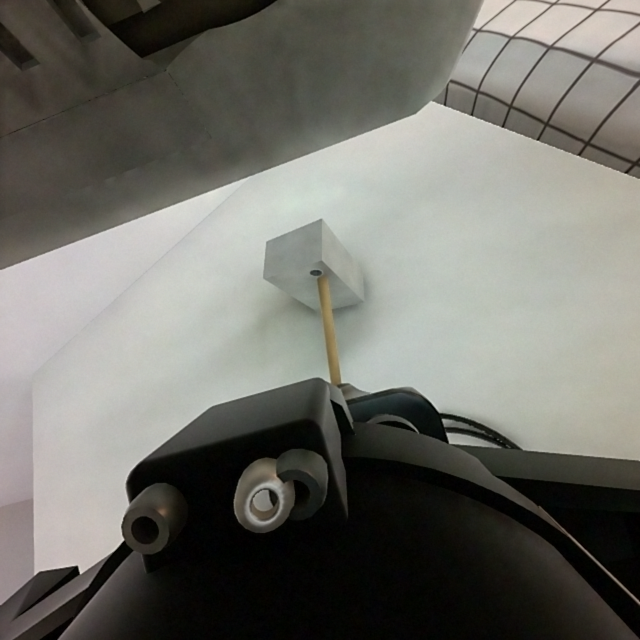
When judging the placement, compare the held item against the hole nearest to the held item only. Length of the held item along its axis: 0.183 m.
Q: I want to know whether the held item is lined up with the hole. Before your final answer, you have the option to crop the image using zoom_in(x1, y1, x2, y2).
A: zoom_in(280, 260, 380, 360)
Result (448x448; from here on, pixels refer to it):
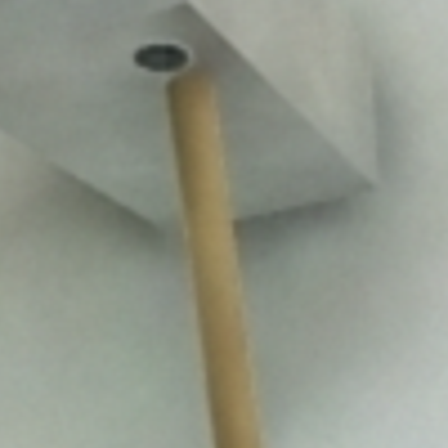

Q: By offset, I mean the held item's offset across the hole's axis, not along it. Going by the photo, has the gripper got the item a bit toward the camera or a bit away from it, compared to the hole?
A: A bit away from the camera, 3.8 mm.

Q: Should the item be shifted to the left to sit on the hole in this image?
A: Yes

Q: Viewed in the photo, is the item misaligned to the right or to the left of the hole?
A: Right

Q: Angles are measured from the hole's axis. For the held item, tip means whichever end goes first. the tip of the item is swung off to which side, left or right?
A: left

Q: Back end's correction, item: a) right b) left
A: b
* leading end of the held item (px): (188, 85)
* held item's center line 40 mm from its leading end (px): (225, 359)
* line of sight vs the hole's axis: 59.9°
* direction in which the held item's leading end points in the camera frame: [-0.12, -0.93, 0.34]
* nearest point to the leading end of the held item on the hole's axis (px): (161, 71)
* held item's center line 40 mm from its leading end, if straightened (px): (188, 362)
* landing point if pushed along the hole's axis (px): (188, 72)
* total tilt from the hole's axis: 6.9°
